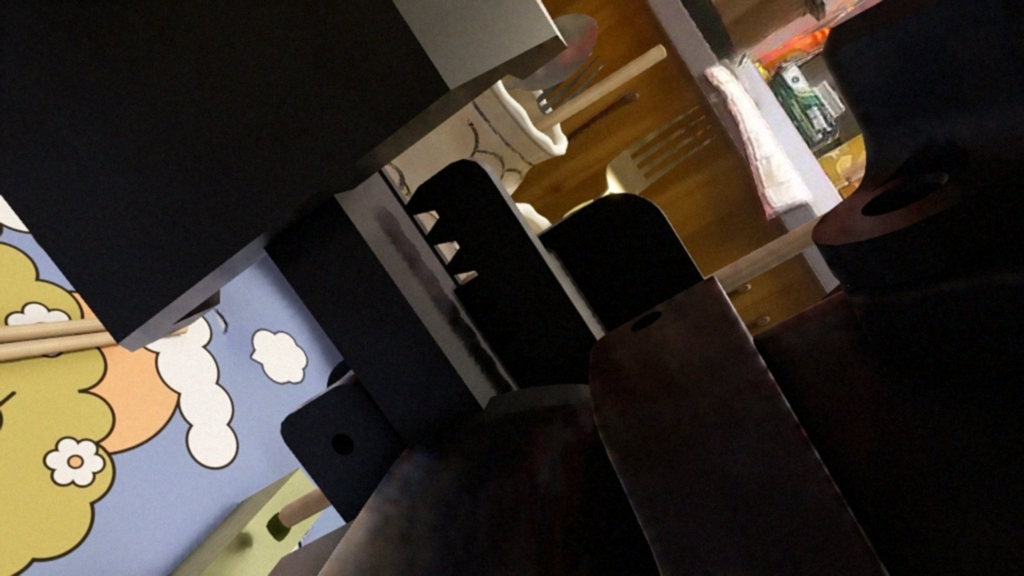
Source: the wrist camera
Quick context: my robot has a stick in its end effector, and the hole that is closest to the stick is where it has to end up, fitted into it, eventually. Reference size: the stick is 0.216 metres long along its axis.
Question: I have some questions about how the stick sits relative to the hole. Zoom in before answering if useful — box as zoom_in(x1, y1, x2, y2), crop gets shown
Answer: zoom_in(160, 396, 340, 576)
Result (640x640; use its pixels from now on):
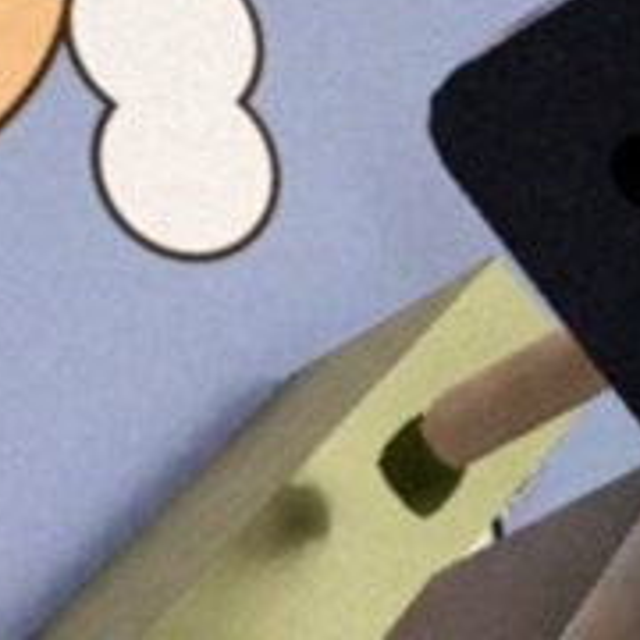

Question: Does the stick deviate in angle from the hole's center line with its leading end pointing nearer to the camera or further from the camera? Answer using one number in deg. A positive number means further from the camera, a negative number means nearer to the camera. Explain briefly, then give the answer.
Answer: Leading end at (449, 431)
10 mm back along its center line: (526, 389)
If it were straight, that would be at (521, 391)
The difference has a component of 5.8 px further from the camera
At about 9.1 px/mm, that's 5.8 / 9.1 = 0.6 mm
Its tail end leans asin(0.6 / 10) = 3° that way, so its leading end points nearer to the camera
So: -3

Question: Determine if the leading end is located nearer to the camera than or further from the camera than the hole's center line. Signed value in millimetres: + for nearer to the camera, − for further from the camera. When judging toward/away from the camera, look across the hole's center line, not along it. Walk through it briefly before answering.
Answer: Leading end at (449, 431), hole at (422, 465)
Gap along the axis ≈ 17.3 mm
Pushed straight in, it lands at (330, 496)
Its miss has a component of 97.5 px nearer to the camera
Scale that way ≈ 9.22 px/mm
Offset = 97.5 / 9.22 = 10.6 mm
So: 10.6
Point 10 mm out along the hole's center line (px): (489, 429)
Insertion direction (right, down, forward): [-0.79, 0.49, 0.37]
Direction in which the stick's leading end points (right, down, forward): [-0.81, 0.49, 0.31]
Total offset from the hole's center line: 10.7 mm
